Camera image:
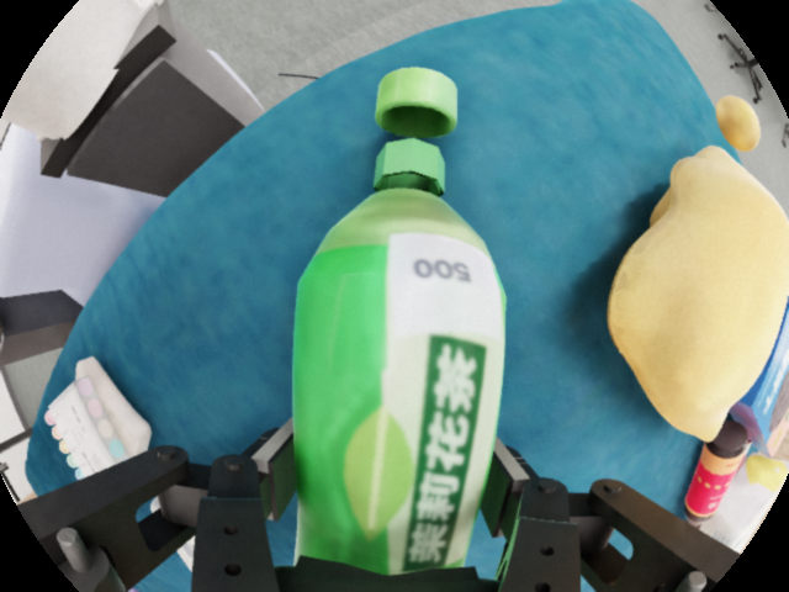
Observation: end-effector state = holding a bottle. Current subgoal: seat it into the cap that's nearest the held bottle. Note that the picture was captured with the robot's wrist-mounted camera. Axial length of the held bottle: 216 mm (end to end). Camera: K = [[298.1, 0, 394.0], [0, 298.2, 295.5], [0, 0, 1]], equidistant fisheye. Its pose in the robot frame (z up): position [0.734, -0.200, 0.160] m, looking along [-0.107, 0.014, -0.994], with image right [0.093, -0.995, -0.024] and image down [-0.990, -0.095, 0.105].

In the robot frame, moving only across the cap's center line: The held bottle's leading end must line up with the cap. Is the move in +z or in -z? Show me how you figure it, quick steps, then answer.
Move right ≈ 0.6 mm, along [0.00, -1.00, 0.00]
Move away from the camera ≈ -5.7 mm, along [-0.01, 0.00, -1.00]
z: 0.6 × 0.0 + -5.7 × -1.0 = 5.7 mm
Final answer: +z

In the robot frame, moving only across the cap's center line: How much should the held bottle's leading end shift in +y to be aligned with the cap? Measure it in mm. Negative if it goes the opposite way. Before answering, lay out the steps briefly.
Move right ≈ 0.6 mm, along [0.00, -1.00, 0.00]
Move away from the camera ≈ -5.7 mm, along [-0.01, 0.00, -1.00]
y: 0.6 × -1.0 + -5.7 × 0.0 = -0.6 mm
Final answer: -0.6

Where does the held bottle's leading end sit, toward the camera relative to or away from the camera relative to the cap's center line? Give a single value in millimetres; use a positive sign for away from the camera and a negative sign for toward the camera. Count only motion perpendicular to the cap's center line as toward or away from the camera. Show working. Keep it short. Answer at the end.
Leading end at (410, 158), cap at (415, 122)
Gap along the axis ≈ 13.1 mm
Pushed straight in, it lands at (413, 129)
Its miss has a component of 6.4 px away from the camera
Scale that way ≈ 1.13 px/mm
Offset = 6.4 / 1.13 = 5.7 mm
Final answer: 5.7

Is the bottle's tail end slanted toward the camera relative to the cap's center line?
Yes

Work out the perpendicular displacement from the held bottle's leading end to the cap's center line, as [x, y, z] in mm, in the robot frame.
[0.0, -0.6, 5.7]

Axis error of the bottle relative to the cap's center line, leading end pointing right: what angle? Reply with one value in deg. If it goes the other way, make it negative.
-1

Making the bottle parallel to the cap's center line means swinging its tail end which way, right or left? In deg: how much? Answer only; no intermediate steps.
1 deg left

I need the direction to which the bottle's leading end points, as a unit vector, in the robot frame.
[0.96, 0.02, -0.27]

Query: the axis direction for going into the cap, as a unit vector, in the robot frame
[1.00, 0.00, -0.01]
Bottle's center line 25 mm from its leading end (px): (406, 216)
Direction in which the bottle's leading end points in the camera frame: [0.08, -0.98, 0.16]
